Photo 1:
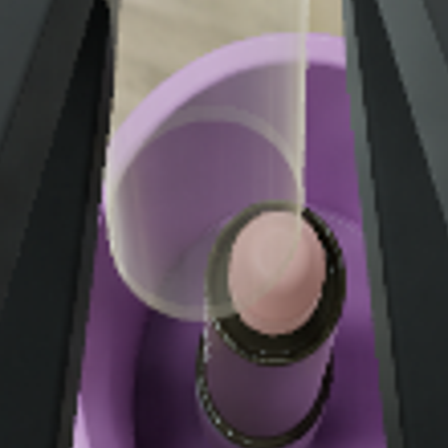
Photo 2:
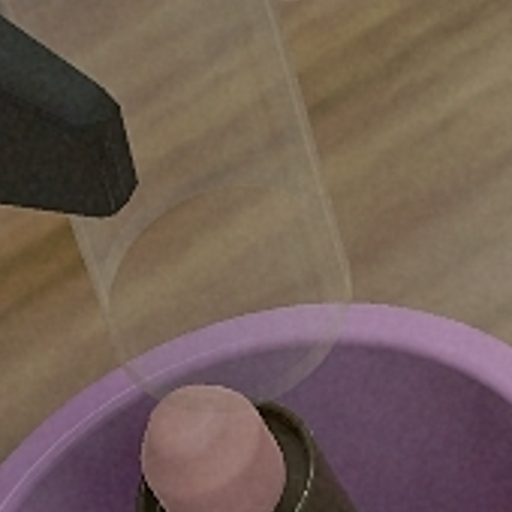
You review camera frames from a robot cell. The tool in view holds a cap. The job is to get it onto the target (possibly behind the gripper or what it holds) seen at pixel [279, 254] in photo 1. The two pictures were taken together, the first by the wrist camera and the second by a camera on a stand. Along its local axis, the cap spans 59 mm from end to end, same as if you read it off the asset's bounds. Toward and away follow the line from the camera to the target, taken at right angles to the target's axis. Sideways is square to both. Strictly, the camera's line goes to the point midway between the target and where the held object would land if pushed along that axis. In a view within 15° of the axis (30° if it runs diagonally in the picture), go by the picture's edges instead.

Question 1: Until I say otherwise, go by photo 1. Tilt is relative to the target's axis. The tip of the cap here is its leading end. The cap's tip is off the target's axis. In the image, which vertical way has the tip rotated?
Down
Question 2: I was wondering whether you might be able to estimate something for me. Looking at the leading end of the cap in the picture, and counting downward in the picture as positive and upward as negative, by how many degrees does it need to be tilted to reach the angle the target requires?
-13°
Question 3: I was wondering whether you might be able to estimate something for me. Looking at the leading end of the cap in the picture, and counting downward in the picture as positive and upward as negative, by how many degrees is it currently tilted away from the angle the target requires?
+13°
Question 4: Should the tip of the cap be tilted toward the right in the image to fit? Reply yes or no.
no
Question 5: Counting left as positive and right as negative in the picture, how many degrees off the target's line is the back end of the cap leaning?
2°
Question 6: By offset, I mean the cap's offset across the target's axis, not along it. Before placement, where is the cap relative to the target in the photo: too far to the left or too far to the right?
It's too far to the left.
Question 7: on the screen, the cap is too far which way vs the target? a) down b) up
b
